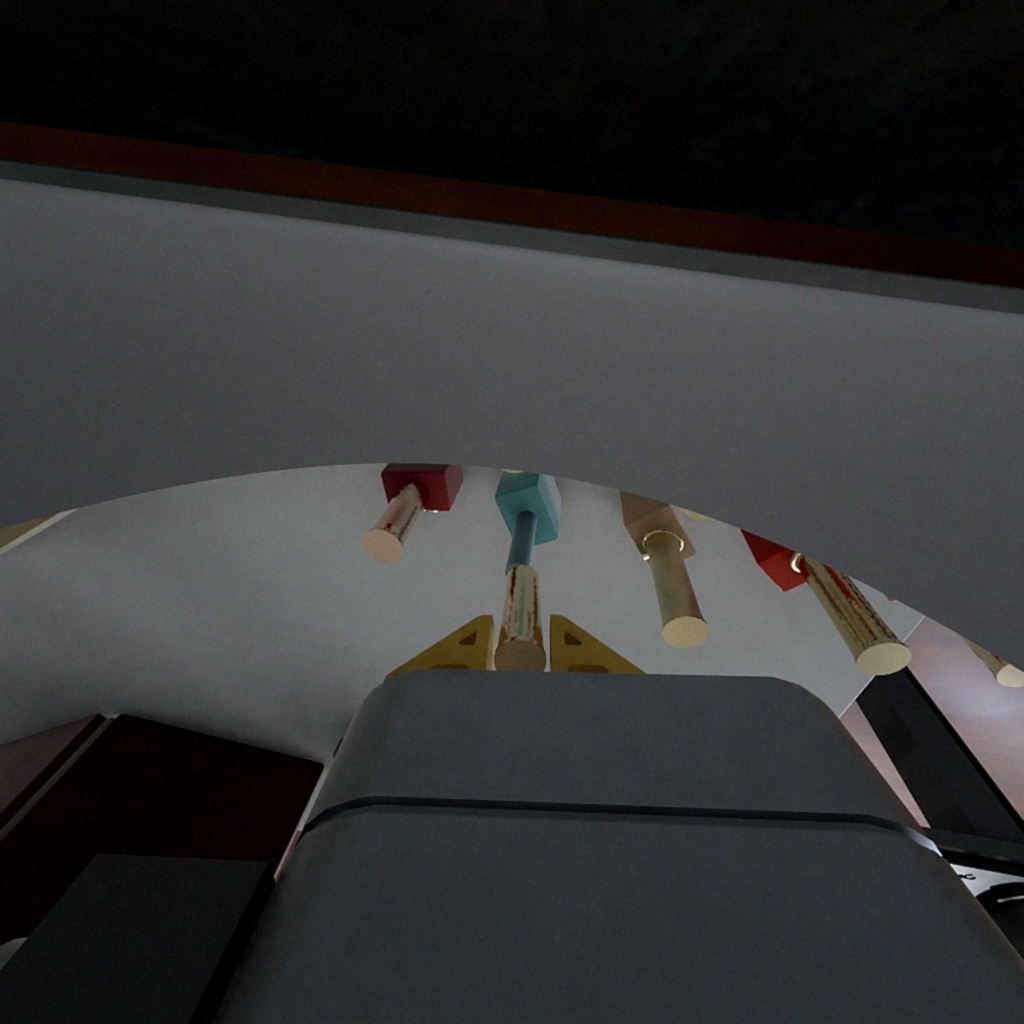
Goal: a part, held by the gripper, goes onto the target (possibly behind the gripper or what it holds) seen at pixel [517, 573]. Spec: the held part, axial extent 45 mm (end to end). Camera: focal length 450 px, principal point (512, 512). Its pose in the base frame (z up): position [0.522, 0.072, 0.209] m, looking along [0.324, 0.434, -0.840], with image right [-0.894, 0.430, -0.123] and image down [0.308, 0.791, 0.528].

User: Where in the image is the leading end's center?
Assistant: (523, 580)

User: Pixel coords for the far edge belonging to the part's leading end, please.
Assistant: (520, 594)

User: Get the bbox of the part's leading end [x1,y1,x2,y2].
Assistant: [506, 565, 540, 594]

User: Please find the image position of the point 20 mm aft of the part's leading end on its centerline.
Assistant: (522, 611)

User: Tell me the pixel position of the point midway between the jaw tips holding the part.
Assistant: (521, 619)

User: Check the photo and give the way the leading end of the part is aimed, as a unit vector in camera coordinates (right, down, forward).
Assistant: [0.04, -0.37, 0.93]

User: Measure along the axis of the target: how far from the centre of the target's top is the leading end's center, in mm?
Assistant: 4.2 mm

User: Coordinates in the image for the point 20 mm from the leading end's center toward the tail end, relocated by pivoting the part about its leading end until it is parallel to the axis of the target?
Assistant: (517, 619)

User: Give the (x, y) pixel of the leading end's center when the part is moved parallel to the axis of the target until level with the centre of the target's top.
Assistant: (524, 572)

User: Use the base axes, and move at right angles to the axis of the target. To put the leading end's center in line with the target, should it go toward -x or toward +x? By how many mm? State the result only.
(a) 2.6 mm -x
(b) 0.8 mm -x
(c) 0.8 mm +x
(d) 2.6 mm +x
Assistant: d

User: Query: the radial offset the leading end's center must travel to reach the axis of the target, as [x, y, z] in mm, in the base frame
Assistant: [2.6, -0.9, 0.0]

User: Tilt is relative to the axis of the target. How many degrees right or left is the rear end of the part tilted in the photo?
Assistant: 3.3° right.

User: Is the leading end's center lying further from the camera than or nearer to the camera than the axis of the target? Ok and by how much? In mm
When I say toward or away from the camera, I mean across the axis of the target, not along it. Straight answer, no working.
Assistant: 0.6 mm nearer

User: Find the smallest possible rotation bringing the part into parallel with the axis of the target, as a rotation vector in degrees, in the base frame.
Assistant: [-8, 9, 0]

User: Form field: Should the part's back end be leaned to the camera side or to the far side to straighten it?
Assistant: The back end should be leaned 11.1° to the far side.

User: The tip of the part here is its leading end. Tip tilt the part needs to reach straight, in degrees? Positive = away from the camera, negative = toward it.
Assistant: -11.1°

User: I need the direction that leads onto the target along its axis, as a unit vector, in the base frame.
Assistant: [0.00, 0.00, -1.00]

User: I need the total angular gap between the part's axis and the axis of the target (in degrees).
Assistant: 11.6
